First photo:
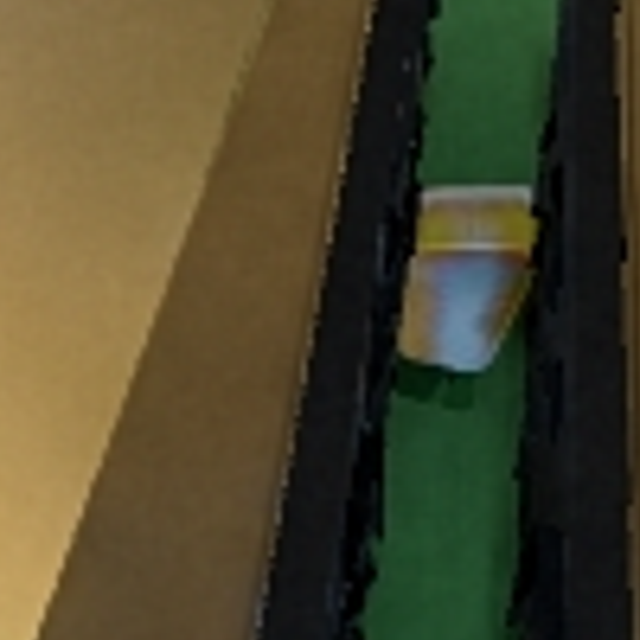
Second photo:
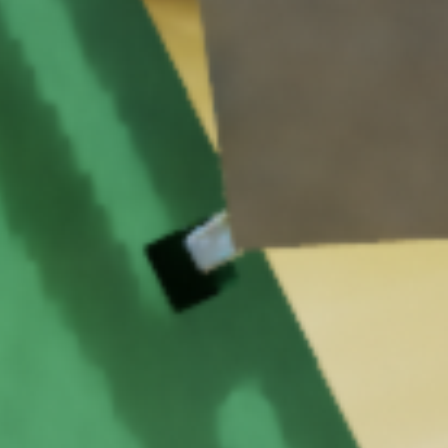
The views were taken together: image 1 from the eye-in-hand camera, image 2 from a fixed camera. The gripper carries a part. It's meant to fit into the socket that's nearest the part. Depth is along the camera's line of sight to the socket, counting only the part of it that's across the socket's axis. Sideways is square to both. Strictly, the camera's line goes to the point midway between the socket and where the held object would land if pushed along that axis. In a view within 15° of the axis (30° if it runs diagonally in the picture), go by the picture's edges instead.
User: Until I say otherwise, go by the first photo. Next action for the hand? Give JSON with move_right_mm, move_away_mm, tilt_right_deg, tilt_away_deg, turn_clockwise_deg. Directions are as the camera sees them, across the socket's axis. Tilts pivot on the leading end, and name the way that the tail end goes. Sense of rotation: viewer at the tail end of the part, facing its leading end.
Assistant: {"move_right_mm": -1.7, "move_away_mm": 0.0, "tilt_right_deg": 6, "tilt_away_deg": 7, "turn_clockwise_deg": 3}

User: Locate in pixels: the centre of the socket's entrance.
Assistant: x=407, y=351

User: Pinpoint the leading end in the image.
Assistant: x=443, y=348

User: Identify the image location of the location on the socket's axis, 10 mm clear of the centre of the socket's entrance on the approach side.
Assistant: x=460, y=257

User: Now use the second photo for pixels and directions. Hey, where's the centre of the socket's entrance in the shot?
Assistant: x=192, y=264

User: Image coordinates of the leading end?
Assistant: x=200, y=250

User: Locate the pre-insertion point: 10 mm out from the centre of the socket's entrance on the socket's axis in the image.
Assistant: x=300, y=212

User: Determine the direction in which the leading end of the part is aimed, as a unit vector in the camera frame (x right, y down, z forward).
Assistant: [-0.75, 0.48, 0.46]

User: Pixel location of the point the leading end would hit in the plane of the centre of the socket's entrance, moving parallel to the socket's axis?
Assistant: x=175, y=262

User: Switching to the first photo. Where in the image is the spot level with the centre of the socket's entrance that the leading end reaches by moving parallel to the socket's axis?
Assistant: x=431, y=369

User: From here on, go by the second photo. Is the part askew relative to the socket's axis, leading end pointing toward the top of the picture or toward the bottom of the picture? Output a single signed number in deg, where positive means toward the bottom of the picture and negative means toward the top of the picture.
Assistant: 5
